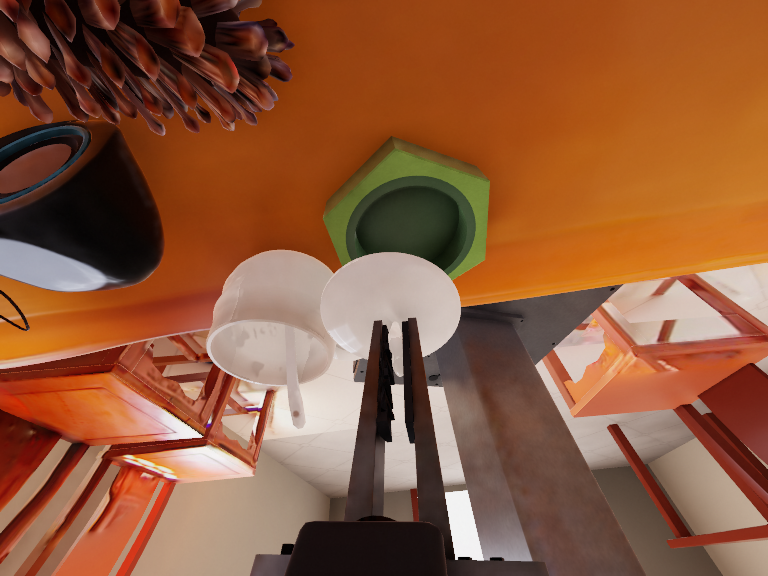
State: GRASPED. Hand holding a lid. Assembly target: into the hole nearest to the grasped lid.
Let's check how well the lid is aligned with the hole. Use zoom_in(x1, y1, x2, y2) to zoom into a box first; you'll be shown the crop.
zoom_in(290, 170, 560, 440)
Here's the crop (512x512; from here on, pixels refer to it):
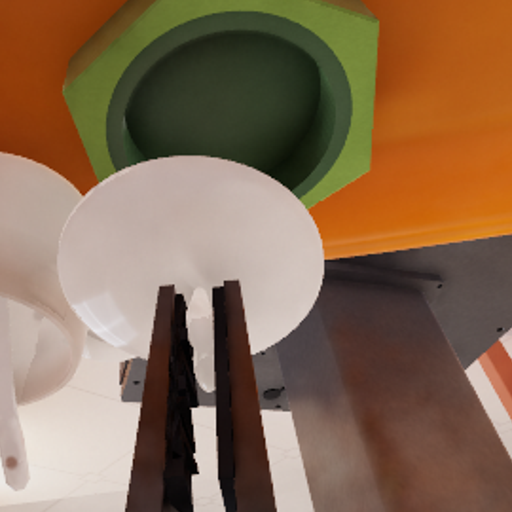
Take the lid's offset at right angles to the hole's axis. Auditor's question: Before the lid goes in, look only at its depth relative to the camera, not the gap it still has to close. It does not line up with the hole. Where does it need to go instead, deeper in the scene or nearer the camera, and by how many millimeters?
Nearer the camera, 6.2 mm
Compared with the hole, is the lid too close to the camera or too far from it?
Too far
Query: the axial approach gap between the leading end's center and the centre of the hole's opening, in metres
0.0557 m
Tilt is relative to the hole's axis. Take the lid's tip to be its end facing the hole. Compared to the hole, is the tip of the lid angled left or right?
Right.
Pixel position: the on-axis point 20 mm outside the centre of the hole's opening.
[236, 168]
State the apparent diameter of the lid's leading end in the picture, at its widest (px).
264 px
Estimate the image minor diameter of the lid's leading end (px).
203 px
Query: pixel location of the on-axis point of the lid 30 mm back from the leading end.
[188, 351]
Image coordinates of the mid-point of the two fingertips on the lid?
[203, 311]
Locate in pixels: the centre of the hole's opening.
[228, 135]
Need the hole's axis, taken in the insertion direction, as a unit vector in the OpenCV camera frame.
[-0.06, -0.68, 0.73]
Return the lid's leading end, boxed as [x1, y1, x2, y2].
[59, 153, 322, 357]
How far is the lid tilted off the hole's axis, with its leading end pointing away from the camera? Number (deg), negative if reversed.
9
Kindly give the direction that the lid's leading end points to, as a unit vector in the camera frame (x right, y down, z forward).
[0.03, -0.57, 0.82]
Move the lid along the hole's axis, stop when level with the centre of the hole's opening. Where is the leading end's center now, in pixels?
[178, 158]
